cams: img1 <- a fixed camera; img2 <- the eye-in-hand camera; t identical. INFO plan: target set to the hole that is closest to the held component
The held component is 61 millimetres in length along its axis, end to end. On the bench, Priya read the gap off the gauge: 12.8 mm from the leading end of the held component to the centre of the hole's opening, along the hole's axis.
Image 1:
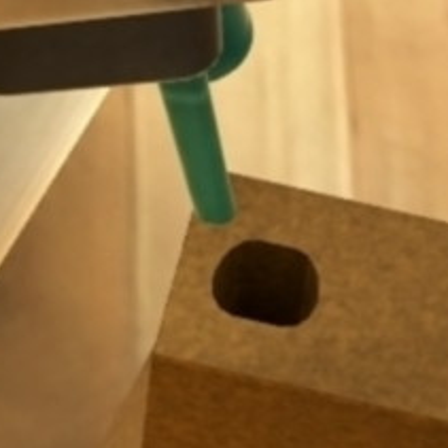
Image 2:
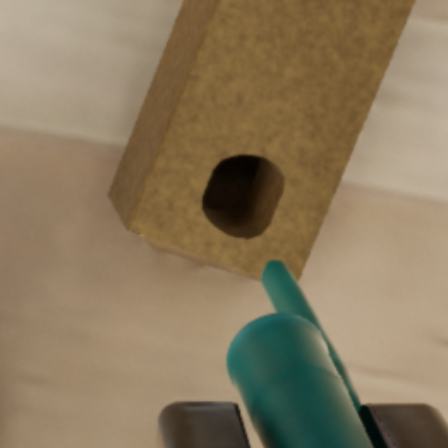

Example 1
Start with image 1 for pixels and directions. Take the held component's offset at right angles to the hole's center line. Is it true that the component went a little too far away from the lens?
No
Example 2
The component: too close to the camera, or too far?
Too close
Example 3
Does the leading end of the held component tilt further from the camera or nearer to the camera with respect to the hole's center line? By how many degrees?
further, 3 deg
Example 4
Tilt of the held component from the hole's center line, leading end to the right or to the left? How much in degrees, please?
right, 10 deg
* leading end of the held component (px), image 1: (217, 219)
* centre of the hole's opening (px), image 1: (267, 282)
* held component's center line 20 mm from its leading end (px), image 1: (190, 102)
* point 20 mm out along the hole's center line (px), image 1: (283, 162)
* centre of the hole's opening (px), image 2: (242, 195)
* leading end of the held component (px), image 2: (271, 270)
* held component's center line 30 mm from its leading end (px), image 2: (338, 407)
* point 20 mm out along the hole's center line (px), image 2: (279, 236)
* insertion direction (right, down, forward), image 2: [-0.05, -0.22, 0.97]
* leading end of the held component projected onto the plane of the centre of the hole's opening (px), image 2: (248, 241)
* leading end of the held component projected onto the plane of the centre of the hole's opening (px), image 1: (208, 295)
